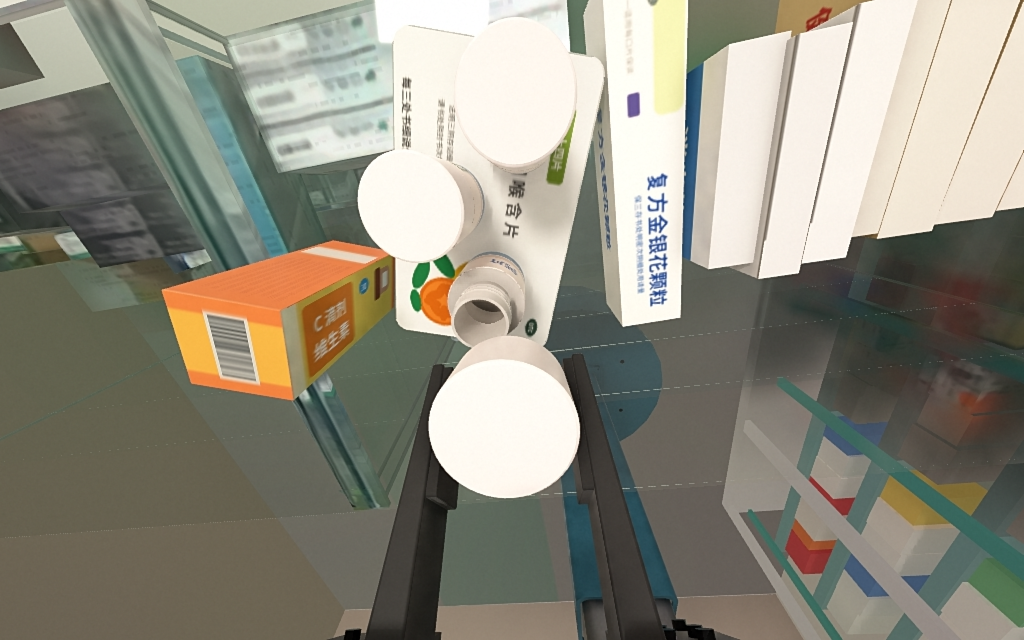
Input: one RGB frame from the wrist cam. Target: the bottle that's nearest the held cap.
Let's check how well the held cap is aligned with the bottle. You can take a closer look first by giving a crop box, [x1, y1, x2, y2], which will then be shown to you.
[370, 260, 680, 570]
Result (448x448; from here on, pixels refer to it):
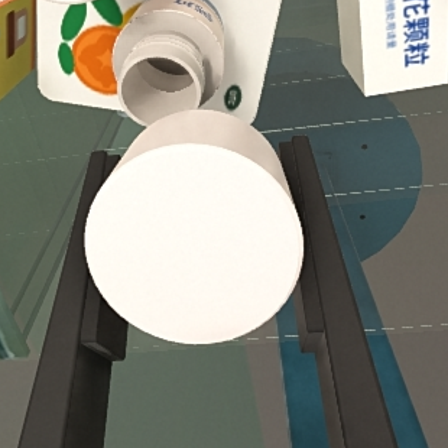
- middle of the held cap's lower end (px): (201, 190)

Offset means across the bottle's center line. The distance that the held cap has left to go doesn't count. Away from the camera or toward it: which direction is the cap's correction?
Toward the camera.

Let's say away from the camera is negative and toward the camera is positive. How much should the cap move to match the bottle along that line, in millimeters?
+6.3 mm
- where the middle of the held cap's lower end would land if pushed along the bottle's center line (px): (206, 119)

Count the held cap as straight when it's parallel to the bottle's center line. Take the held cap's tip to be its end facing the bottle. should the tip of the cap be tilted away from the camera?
no

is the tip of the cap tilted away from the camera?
yes
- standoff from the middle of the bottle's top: 35.6 mm
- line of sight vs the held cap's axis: 24°

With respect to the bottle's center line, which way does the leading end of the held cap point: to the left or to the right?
right
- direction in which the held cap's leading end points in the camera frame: [0.05, -0.19, 0.98]
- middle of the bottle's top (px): (158, 92)
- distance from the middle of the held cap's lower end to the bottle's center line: 17.4 mm
